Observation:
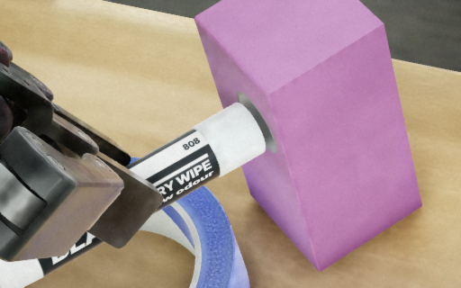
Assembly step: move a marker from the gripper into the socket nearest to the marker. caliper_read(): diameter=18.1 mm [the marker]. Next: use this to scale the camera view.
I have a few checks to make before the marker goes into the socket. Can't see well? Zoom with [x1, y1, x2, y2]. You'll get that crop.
[160, 20, 360, 220]
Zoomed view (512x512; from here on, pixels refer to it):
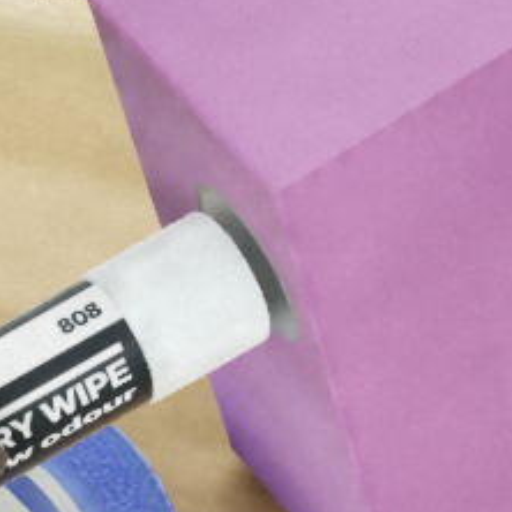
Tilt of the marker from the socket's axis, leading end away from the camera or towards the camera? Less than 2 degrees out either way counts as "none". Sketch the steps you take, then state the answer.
If it were straight, the marker would be seen about 77° from end-on
It's seen about 73° from end-on
Its tail end leans 77 - 73 = 4° towards the camera, so its leading end points away from the camera
Answer: away
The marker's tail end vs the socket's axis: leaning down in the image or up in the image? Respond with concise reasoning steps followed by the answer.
Leading end at (230, 275)
20 mm back along its center line: (94, 352)
If it were straight, that would be at (95, 359)
The difference has a component of 5.9 px up in the image
At about 8.16 px/mm, that's 5.9 / 8.16 = 0.7 mm
Its tail end leans asin(0.7 / 20) = 2° that way, so its leading end points down in the image
Answer: up
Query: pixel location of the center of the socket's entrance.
(247, 262)
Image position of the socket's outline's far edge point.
(231, 272)
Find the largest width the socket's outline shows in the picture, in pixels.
161 px
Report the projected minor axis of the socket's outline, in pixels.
37 px
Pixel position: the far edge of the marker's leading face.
(212, 286)
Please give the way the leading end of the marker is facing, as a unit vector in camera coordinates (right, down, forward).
[0.83, -0.48, 0.28]
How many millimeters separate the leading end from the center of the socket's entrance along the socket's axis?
2.6 mm
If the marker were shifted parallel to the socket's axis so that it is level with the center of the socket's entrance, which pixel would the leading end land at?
(247, 264)
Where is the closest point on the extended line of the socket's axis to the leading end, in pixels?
(229, 273)
